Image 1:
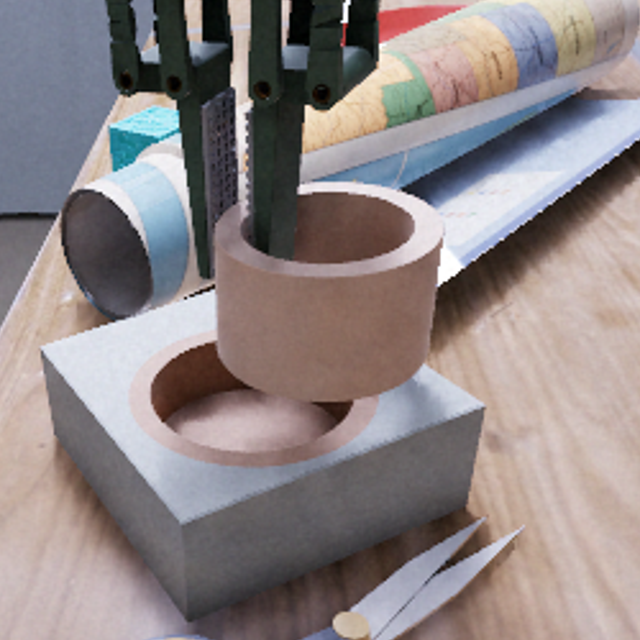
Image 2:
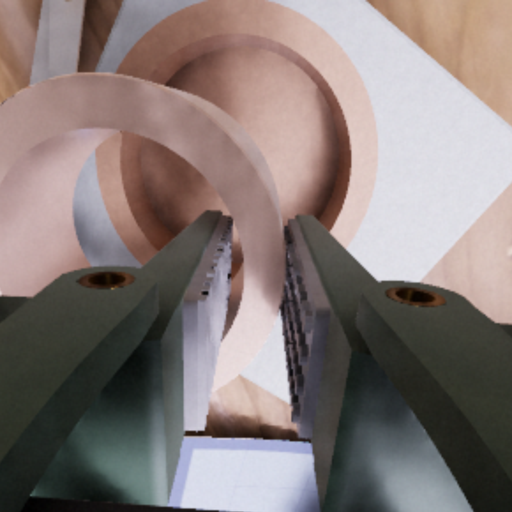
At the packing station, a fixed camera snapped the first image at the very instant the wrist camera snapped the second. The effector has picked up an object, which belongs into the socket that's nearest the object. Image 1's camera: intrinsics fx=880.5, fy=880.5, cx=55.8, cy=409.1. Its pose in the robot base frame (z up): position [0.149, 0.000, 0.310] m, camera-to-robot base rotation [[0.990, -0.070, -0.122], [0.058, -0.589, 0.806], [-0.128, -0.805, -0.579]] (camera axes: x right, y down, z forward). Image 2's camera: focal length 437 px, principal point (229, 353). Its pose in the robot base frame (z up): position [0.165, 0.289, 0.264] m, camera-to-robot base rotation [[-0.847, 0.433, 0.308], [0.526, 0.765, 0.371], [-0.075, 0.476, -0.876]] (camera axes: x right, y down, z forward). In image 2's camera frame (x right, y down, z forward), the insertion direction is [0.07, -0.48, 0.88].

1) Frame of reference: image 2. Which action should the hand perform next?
Move the object 22.8 mm to the right and 13.8 mm toward the top of the picture. Then push it straight in.
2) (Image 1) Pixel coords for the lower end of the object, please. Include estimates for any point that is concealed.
(319, 343)
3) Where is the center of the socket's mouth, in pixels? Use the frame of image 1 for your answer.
(249, 389)
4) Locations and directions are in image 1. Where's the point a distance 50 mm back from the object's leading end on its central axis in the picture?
(325, 225)
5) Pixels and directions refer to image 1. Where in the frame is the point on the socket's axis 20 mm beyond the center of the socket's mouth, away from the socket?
(249, 347)
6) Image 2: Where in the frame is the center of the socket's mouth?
(233, 174)
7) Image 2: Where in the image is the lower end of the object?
(161, 225)
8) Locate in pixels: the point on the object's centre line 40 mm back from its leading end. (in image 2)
(127, 260)
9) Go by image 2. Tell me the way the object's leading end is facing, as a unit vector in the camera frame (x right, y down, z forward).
[0.08, -0.48, 0.88]
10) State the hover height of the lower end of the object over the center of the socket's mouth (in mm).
19.6 mm
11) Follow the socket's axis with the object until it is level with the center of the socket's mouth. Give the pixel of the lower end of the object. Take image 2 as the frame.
(172, 213)
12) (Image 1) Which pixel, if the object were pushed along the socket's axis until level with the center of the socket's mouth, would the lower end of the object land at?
(317, 384)
